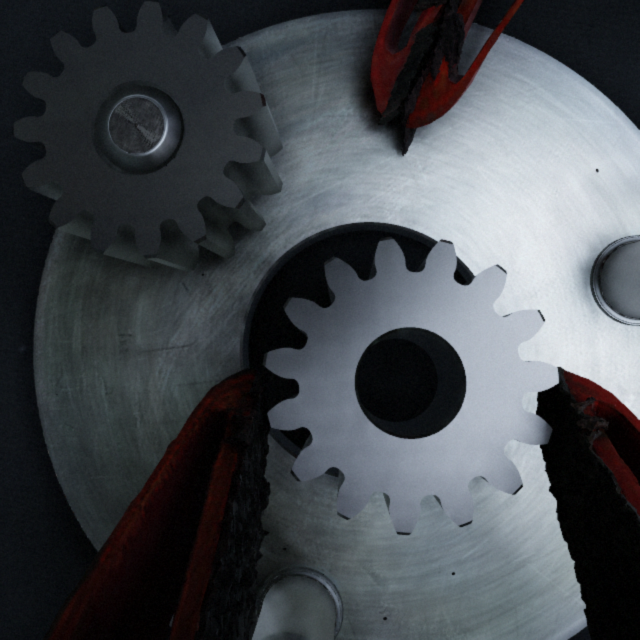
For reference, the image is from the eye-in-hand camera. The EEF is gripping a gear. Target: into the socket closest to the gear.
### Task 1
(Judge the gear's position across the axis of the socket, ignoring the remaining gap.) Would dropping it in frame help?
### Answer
No
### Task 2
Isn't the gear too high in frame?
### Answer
No
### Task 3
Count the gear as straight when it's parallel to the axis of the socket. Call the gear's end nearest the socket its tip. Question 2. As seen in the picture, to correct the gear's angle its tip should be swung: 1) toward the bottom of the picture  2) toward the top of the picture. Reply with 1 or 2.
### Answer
2
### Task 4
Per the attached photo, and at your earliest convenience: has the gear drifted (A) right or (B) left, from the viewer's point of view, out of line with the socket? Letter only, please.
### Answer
A
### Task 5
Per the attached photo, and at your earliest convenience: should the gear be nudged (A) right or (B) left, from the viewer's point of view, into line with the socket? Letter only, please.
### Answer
B
